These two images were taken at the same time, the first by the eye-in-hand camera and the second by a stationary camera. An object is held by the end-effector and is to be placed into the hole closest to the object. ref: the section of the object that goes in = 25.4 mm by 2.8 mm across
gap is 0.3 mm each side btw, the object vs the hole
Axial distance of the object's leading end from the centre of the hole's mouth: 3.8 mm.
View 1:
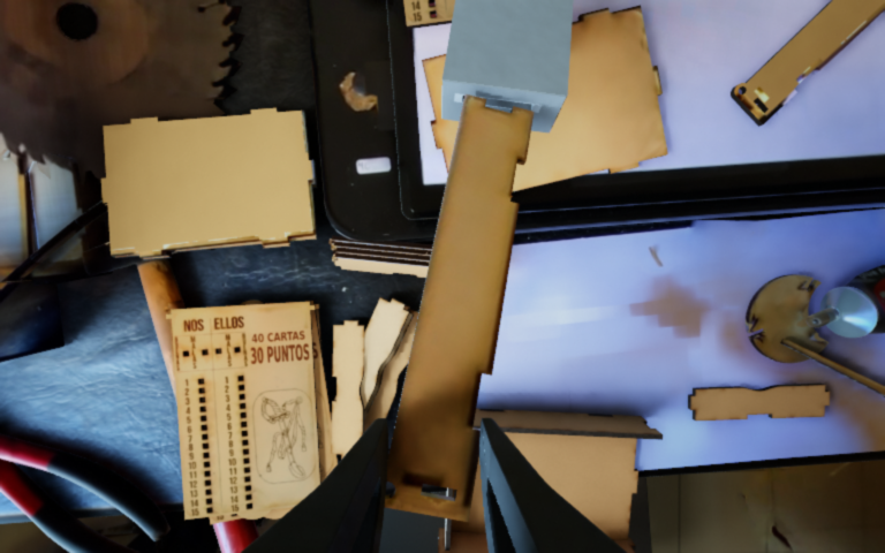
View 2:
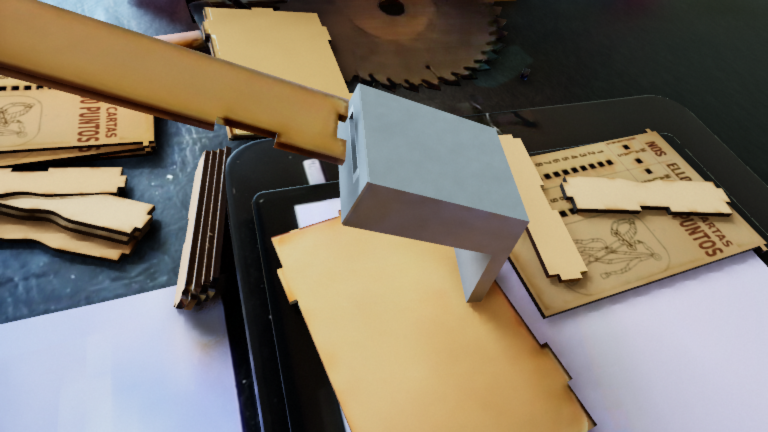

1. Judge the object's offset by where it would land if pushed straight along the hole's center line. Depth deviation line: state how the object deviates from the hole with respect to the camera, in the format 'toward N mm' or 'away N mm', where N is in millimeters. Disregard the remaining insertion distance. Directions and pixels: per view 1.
toward 3.4 mm

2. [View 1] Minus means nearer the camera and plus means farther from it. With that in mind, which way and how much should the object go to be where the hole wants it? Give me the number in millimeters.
+3.4 mm

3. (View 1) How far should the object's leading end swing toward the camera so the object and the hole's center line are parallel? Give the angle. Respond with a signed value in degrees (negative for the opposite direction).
-2

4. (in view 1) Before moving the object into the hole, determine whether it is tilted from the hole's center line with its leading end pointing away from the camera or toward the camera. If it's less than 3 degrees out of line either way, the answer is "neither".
neither

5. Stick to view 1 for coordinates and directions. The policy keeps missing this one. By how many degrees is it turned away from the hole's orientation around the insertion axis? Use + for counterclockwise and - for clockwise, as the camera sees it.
-6°

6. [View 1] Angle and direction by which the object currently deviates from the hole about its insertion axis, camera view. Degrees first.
6° clockwise

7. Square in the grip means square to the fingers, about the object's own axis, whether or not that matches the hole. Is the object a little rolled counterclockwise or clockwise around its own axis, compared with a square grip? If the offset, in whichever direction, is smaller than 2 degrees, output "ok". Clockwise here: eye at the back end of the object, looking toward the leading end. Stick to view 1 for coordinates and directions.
clockwise

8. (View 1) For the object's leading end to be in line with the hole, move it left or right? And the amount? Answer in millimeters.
left, 0.7 mm
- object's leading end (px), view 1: (498, 105)
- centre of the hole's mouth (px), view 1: (497, 103)
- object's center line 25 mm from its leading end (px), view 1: (487, 167)
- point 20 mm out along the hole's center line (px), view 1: (491, 150)
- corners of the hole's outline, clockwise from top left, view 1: (462, 95), (533, 104), (531, 110), (462, 101)
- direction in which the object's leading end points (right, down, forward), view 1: [0.19, -0.96, 0.22]
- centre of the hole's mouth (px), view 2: (353, 141)
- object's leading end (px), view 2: (345, 131)
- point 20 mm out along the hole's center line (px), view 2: (290, 124)
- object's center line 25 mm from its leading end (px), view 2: (263, 106)
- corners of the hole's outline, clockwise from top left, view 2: (352, 110), (357, 167), (353, 175), (349, 118)
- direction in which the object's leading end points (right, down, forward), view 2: [0.92, 0.22, 0.33]
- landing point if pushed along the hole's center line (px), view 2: (357, 134)
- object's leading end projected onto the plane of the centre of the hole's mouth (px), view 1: (499, 96)

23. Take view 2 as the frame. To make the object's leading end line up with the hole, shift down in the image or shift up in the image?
down

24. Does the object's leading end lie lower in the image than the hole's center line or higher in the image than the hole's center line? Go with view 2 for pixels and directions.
higher
